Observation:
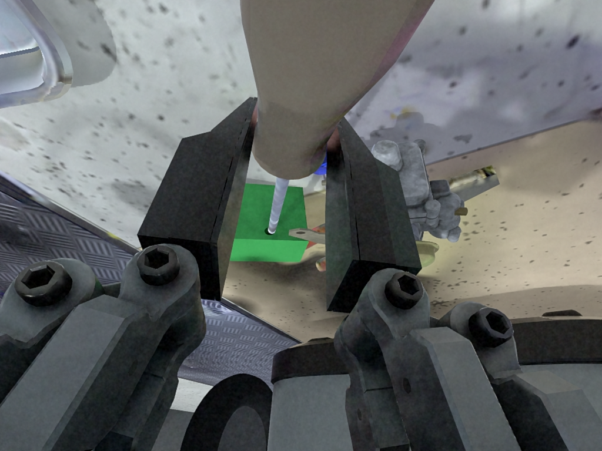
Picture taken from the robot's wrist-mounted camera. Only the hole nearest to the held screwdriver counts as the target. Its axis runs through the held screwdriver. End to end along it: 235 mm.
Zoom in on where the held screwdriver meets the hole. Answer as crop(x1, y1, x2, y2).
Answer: crop(220, 180, 320, 280)
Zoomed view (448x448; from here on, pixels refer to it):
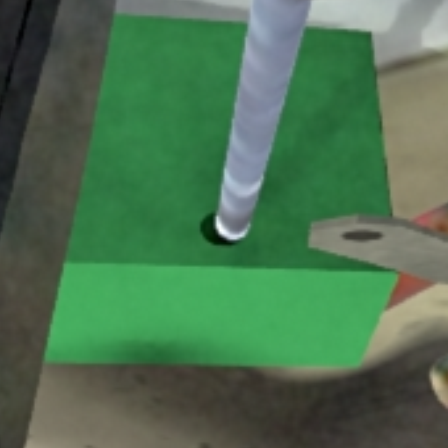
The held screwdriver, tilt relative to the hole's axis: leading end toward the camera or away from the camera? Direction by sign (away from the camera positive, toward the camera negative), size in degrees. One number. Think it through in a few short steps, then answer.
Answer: If it were straight, the held screwdriver would be seen about 33° from end-on
It's seen about 12° from end-on
Its back end leans 33 - 12 = 21° toward the camera, so its leading end points away from the camera
Answer: 21
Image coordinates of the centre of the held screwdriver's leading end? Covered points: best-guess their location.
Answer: (232, 223)
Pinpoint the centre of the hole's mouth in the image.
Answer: (221, 228)
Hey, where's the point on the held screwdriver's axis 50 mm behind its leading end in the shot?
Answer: (256, 151)
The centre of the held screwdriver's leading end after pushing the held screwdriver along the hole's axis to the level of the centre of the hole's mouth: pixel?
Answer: (231, 230)
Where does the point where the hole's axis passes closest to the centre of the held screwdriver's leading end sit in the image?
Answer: (223, 222)
